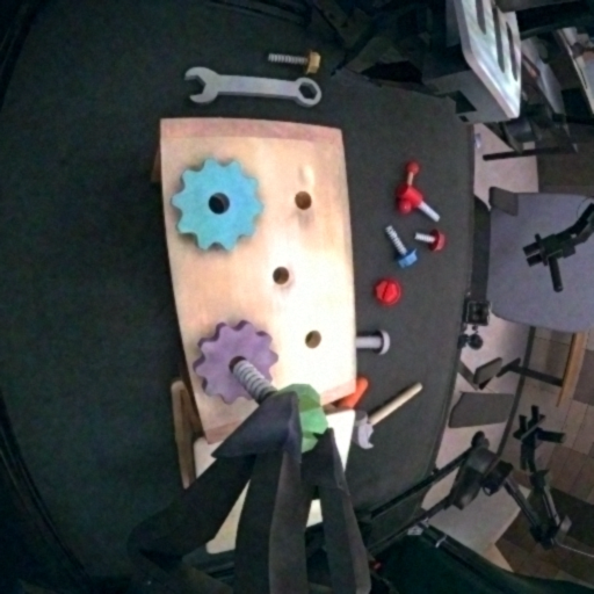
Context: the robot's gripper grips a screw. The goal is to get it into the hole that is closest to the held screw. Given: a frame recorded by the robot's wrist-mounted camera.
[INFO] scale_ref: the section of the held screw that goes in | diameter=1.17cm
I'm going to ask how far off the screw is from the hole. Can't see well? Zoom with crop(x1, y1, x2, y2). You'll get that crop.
crop(180, 300, 300, 420)
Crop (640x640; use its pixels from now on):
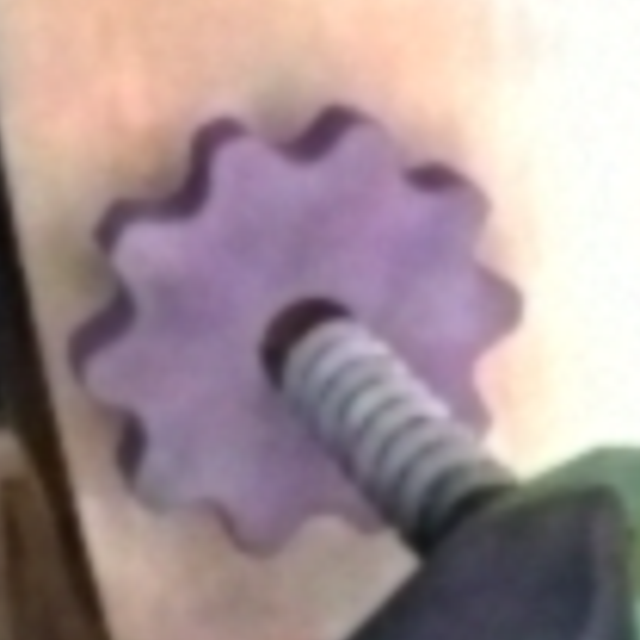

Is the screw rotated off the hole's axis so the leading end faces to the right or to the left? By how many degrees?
Left, 6 deg

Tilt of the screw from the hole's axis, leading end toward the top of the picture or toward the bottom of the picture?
Up

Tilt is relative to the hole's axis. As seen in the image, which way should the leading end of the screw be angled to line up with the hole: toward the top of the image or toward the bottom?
bottom

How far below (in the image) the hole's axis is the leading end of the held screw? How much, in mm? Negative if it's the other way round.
-5.6

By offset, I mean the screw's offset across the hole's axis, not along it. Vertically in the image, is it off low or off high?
High

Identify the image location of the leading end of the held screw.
(325, 360)

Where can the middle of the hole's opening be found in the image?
(311, 348)

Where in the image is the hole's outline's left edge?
(260, 357)

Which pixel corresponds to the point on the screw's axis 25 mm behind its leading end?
(444, 489)

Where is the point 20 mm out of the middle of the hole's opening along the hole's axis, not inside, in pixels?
(373, 416)

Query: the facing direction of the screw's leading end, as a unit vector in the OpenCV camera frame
[-0.57, -0.29, 0.77]

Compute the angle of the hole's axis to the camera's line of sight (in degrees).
28 deg

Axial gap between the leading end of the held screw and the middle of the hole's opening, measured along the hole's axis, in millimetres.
16.7 mm

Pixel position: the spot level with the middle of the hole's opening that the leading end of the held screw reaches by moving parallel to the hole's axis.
(276, 307)
